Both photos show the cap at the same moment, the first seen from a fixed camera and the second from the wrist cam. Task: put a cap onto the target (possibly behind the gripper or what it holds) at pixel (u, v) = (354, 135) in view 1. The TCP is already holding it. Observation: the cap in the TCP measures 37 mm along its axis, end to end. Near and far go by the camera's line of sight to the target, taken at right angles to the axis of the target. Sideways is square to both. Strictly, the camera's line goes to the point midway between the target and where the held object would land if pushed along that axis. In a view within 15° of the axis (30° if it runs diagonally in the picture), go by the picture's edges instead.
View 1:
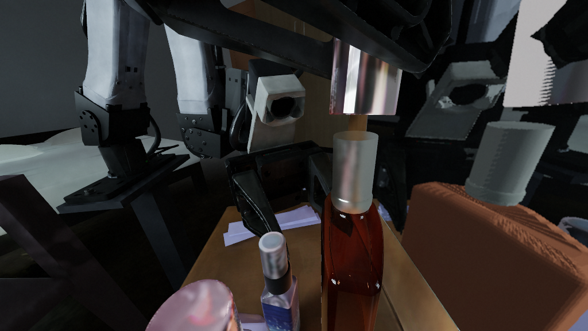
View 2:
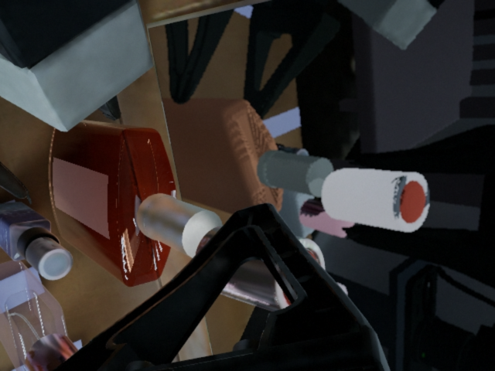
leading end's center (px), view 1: (360, 114)
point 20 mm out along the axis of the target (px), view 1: (358, 82)
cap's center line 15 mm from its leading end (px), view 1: (365, 69)
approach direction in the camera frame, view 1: [0.07, 0.92, 0.39]
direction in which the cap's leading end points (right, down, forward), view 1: [-0.01, 0.96, 0.27]
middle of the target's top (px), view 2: (203, 234)
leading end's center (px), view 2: (220, 258)
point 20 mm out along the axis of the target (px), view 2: (239, 250)
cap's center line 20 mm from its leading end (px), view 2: (261, 268)
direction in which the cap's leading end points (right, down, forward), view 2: [-0.69, -0.03, 0.72]
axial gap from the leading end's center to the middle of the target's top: 0.0091 m
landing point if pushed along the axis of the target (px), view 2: (205, 250)
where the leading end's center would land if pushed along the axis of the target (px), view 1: (358, 138)

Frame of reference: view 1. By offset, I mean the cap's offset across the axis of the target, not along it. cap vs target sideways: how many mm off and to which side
1.5 mm, right

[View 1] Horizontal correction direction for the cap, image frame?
left

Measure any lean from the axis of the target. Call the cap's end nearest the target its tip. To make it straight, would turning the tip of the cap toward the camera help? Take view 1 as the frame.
No

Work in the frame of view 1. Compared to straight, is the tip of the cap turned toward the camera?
Yes

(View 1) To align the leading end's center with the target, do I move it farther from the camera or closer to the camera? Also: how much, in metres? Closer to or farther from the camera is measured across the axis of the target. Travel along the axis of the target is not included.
farther, 0.0061 m

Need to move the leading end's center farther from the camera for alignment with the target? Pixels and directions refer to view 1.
yes

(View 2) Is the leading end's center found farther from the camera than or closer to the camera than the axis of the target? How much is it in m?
farther, 0.0039 m

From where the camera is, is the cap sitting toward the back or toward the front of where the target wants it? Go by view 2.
back
